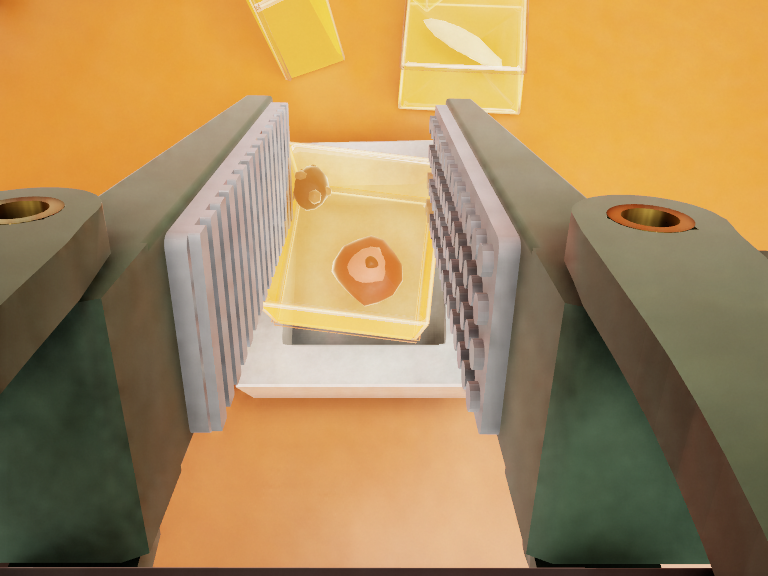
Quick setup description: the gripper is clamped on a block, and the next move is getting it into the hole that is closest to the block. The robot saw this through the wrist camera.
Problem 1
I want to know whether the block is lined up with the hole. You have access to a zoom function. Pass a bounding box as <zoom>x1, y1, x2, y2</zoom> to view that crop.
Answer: <zoom>160, 130, 470, 440</zoom>
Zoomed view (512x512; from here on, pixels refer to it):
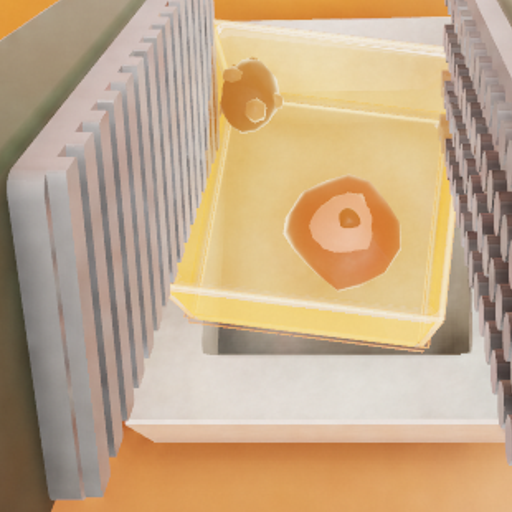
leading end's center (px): [323, 217]
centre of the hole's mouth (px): [338, 217]
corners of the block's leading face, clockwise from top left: [227, 89], [454, 117], [428, 355], [184, 324]
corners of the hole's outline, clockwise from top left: [216, 93], [467, 88], [473, 354], [201, 355]
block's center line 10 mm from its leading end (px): [322, 184]
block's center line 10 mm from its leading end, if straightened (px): [315, 185]
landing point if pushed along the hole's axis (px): [325, 224]
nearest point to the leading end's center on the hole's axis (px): [336, 210]

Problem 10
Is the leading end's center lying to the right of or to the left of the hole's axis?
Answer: left

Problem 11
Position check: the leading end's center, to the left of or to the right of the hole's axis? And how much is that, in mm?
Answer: 1.7 mm left

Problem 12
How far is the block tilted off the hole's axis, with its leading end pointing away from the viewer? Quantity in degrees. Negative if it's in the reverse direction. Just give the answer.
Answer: -0.2

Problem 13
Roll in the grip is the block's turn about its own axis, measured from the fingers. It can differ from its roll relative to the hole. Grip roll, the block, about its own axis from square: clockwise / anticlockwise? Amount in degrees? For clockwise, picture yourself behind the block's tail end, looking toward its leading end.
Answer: 6.9 degrees clockwise

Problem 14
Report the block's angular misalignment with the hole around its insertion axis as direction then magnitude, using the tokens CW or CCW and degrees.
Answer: CW 6.5

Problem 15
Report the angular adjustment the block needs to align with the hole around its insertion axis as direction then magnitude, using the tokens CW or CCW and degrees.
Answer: CCW 6.5

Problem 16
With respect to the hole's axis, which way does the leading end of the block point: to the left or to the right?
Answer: left
